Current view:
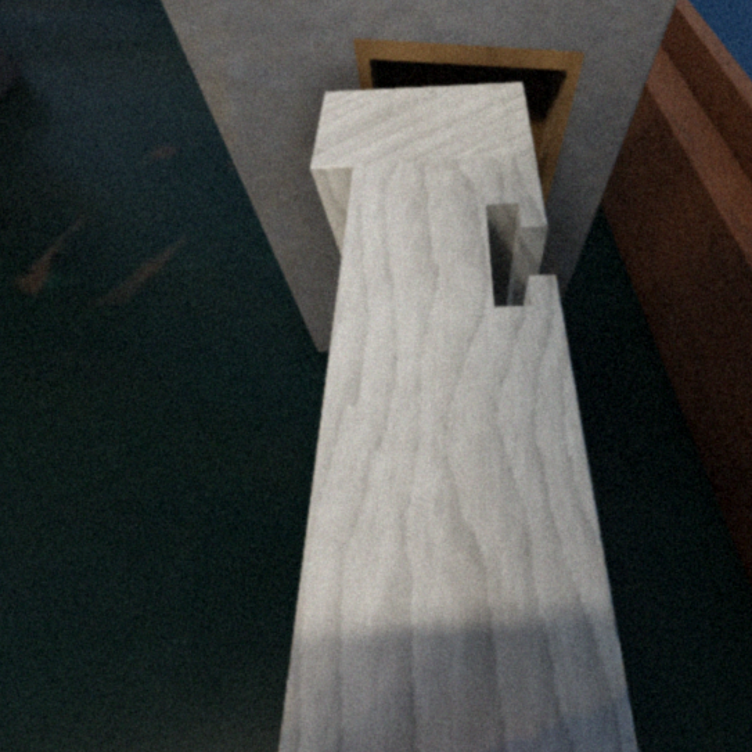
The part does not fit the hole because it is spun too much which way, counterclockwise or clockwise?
counterclockwise
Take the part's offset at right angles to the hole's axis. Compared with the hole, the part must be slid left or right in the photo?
Right
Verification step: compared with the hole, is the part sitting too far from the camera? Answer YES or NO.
NO
